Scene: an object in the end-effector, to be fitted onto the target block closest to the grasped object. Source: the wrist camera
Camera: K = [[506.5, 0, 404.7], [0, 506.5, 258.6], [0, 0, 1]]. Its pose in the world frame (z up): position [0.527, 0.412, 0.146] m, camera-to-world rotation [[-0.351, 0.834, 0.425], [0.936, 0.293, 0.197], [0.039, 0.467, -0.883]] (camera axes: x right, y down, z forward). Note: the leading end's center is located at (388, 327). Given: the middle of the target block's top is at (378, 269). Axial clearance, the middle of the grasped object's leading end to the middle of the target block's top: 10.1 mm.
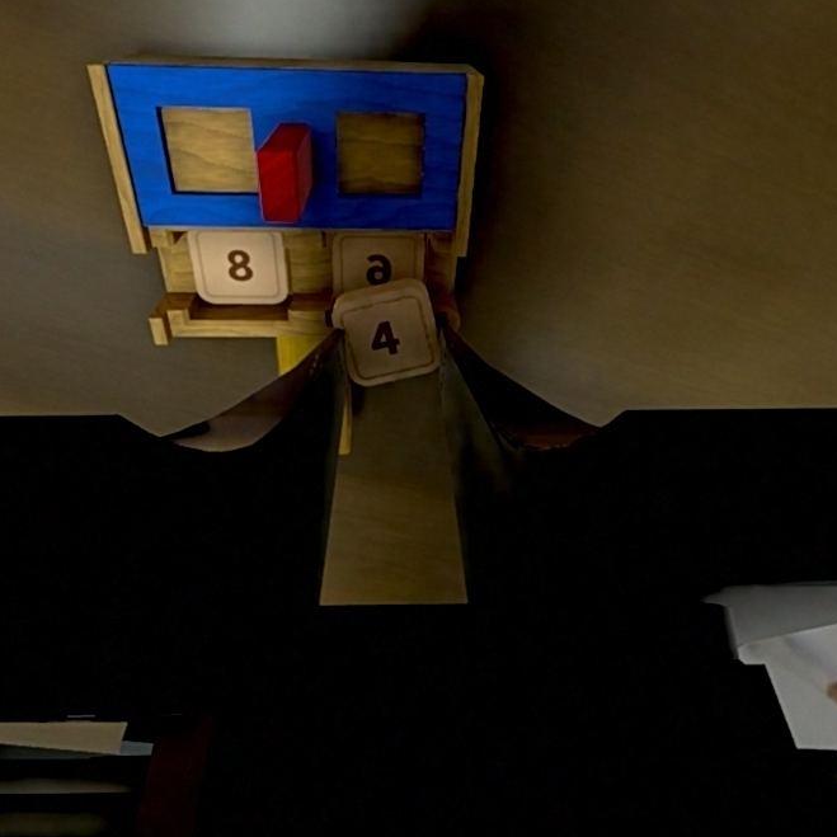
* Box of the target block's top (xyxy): [329, 227, 426, 308]
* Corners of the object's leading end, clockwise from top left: (329, 295), (422, 273), (443, 356), (355, 376)
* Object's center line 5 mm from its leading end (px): (387, 334)
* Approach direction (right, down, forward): [-0.04, -0.47, 0.88]
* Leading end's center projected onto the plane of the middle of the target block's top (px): (387, 308)
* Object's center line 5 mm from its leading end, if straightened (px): (388, 337)
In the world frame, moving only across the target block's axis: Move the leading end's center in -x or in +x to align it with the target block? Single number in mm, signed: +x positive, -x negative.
-12.2
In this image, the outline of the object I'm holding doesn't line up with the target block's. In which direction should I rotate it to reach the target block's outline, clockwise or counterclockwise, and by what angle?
Clockwise, 15°.
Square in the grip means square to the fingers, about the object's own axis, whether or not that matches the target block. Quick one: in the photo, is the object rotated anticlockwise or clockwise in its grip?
It's rotated anticlockwise in its grip.
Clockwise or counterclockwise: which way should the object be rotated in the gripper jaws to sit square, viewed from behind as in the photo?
Clockwise
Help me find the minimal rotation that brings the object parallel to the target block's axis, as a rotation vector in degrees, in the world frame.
[-4, 9, 0]
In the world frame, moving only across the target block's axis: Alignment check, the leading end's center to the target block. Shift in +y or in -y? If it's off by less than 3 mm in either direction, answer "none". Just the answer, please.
-y
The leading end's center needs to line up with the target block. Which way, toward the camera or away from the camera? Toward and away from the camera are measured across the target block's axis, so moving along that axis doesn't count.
Toward
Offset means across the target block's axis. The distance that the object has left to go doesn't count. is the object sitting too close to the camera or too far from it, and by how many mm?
too far from the camera, 14.0 mm
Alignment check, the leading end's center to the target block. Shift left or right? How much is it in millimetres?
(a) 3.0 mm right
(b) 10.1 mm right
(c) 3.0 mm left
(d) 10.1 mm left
c
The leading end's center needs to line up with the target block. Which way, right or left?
Left
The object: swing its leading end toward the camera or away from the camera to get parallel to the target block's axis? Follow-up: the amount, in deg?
10 degrees toward
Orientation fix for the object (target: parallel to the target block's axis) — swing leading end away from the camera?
No
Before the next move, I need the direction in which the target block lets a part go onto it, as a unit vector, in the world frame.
[0.00, 0.00, -1.00]
